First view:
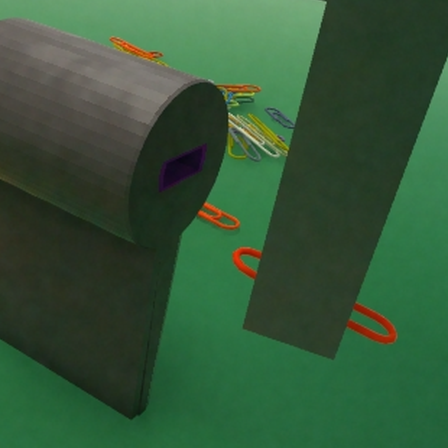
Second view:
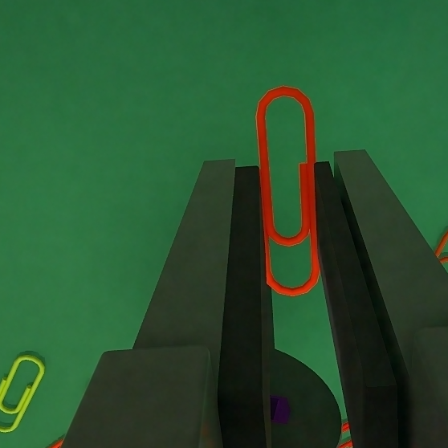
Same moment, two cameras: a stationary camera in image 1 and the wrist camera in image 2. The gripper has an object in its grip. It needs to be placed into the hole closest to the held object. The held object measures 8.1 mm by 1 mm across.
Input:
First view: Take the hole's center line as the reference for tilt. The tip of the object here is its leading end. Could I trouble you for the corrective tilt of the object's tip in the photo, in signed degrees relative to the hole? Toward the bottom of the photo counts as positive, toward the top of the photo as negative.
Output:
+3°

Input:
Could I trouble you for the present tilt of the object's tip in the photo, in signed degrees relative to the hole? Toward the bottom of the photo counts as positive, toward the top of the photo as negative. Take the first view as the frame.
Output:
-3°

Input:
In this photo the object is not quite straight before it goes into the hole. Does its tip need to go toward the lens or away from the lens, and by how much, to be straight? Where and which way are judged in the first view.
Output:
Away from the lens, 19°

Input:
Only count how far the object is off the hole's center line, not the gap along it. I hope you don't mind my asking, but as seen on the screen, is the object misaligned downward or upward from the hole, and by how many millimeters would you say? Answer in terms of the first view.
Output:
Downward, 9.3 mm

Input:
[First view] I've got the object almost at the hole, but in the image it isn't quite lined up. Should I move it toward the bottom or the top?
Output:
top
